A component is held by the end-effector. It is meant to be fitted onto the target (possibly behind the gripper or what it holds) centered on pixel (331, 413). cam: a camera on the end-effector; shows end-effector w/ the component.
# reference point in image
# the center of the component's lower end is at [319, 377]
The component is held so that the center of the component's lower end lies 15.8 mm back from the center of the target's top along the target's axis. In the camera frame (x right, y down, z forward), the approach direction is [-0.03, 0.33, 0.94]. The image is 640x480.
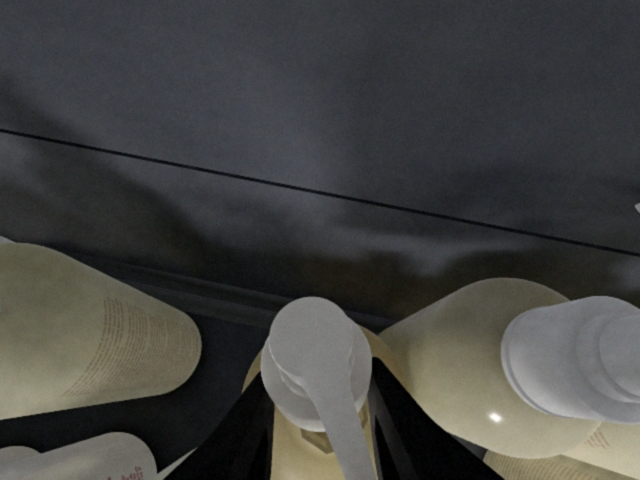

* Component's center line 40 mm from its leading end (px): [310, 334]
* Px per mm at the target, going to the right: 3.0
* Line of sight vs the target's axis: 6°
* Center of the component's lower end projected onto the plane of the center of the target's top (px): [318, 376]

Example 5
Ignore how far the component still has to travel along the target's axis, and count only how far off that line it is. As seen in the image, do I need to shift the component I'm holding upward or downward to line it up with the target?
downward

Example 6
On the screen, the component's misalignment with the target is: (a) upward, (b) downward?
(a) upward

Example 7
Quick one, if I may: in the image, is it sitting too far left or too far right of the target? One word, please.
left

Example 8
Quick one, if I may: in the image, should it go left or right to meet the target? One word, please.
right

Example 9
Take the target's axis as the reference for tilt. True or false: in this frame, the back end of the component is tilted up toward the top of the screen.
True

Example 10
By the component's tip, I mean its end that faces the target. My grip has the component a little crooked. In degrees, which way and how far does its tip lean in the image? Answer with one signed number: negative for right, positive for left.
-5°

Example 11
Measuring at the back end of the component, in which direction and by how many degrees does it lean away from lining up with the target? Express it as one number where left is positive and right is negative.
+5°
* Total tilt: 14°
